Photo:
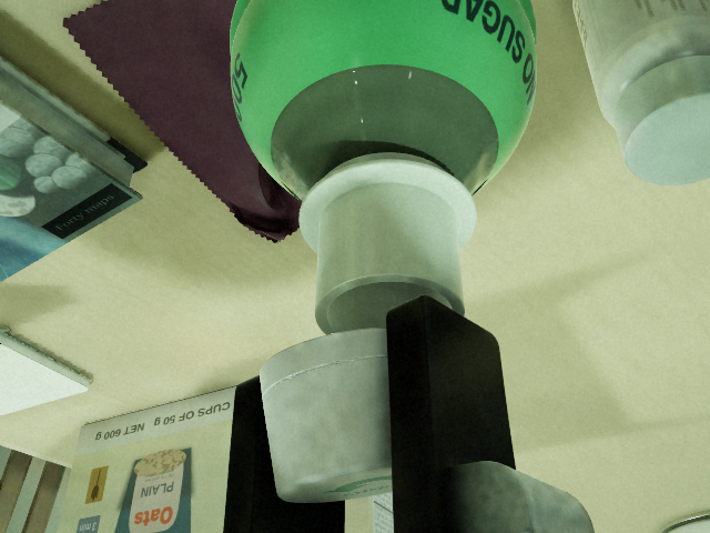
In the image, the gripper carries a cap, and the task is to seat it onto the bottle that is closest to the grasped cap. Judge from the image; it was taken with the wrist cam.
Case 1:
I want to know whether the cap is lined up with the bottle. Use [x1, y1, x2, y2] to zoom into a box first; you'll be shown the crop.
[120, 113, 540, 533]
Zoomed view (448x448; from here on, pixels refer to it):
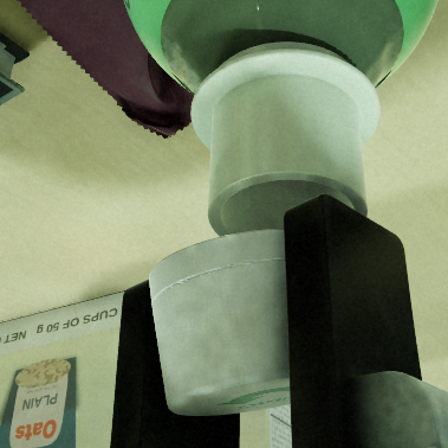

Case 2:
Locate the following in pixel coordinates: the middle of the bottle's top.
[287, 218]

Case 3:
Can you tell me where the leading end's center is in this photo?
[244, 264]

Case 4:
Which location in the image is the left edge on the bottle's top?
[207, 218]

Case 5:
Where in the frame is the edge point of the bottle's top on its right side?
[368, 218]

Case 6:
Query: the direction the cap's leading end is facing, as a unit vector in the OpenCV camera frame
[-0.16, -0.90, 0.42]

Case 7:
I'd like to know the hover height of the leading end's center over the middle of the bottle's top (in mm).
5.1 mm

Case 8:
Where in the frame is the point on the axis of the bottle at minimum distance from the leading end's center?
[288, 246]

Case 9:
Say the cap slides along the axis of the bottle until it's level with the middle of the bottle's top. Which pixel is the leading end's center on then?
[245, 236]

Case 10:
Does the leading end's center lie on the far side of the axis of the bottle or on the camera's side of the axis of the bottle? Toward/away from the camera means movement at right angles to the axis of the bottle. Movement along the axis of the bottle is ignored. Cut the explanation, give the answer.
Far side

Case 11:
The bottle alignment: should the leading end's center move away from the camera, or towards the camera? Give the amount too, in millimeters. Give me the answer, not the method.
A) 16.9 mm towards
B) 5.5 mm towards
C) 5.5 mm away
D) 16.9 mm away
B

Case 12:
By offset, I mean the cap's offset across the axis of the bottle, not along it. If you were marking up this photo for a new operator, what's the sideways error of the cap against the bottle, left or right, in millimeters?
Left, 6.8 mm

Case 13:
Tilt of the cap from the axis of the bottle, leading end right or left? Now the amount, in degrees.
Left, 10 deg

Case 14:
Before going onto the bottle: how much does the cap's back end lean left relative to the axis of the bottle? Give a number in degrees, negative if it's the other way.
-10

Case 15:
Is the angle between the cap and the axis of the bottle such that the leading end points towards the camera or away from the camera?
Towards
